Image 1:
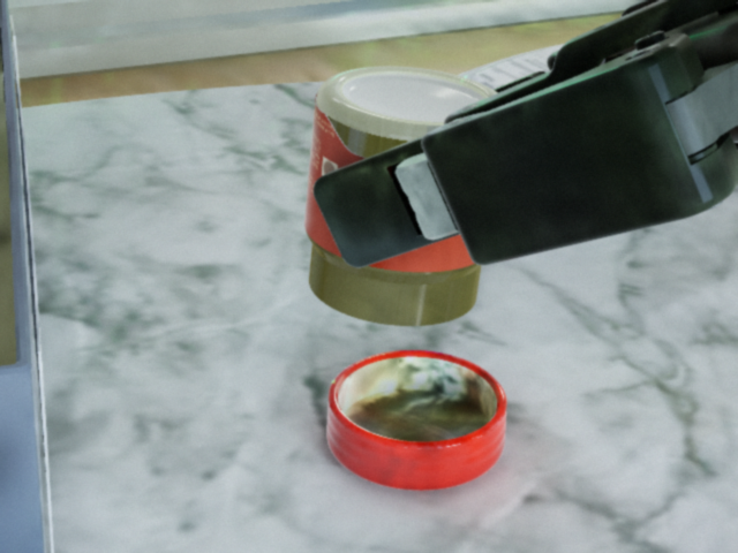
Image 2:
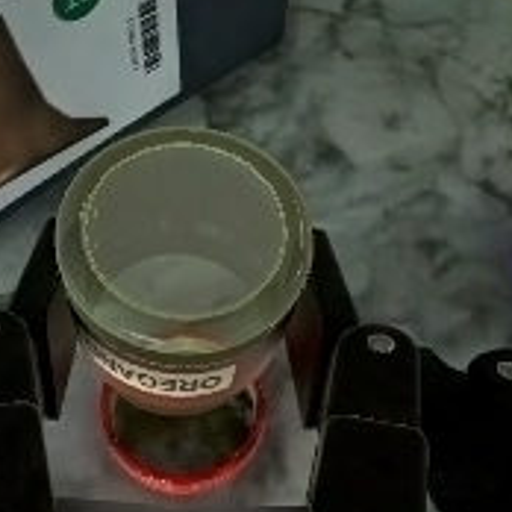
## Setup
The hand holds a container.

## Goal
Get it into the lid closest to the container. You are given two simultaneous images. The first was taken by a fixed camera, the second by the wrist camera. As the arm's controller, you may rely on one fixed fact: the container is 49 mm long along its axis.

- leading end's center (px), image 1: (392, 287)
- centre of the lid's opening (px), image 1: (417, 394)
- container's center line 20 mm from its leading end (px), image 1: (402, 210)
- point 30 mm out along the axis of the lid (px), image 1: (422, 287)
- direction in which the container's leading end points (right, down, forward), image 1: [-0.10, 0.90, 0.43]
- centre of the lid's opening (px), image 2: (182, 402)
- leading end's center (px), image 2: (177, 331)
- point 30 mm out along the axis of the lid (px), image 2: (176, 359)
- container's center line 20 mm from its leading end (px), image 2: (179, 294)
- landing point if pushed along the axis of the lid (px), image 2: (182, 375)
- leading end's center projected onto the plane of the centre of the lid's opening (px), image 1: (389, 386)

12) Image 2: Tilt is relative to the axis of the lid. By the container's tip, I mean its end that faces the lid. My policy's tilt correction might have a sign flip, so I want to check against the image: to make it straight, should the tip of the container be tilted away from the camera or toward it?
The tip should be tilted toward the camera.

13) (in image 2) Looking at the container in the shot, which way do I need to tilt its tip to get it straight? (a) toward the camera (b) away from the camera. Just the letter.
a

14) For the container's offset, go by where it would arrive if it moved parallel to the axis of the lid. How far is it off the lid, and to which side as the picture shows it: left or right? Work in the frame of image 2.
1 mm to the right

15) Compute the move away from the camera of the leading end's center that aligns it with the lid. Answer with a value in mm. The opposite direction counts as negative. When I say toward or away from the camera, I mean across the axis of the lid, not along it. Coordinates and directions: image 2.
-8

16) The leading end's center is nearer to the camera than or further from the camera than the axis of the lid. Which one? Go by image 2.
further

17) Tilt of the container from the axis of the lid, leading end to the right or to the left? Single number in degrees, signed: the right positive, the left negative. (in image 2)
-4

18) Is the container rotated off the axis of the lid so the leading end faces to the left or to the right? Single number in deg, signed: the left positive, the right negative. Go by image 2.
4

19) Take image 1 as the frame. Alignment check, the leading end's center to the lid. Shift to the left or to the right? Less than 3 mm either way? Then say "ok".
right
